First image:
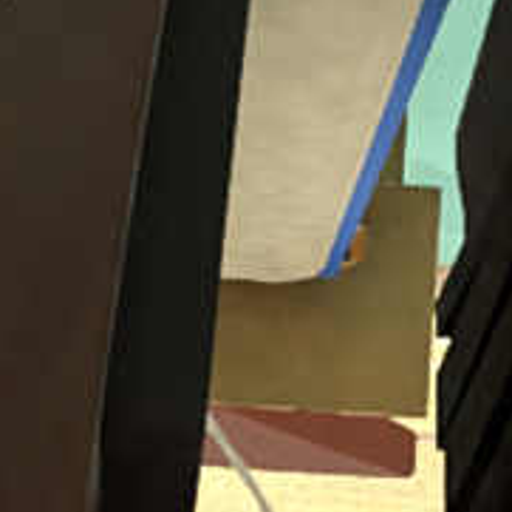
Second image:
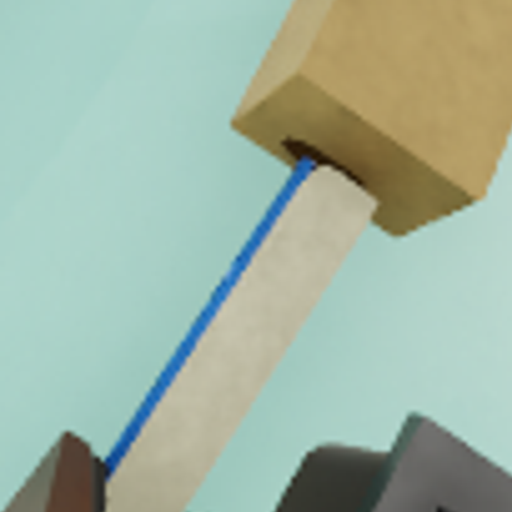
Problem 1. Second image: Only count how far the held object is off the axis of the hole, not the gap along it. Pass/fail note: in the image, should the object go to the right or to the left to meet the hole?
To the left

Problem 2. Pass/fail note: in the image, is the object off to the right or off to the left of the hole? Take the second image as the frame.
Off to the right

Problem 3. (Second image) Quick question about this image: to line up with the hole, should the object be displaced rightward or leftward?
It should be displaced leftward.

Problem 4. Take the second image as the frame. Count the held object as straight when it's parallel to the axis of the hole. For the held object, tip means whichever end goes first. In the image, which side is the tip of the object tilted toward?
Right

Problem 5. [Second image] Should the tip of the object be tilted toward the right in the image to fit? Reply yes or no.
no

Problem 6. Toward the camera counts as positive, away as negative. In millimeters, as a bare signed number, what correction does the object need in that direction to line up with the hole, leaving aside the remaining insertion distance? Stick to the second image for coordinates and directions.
-1.9

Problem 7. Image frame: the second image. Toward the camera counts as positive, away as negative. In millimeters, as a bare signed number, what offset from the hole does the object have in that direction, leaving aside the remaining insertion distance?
1.9

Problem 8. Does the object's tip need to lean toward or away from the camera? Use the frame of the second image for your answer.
It needs to lean away from the camera.
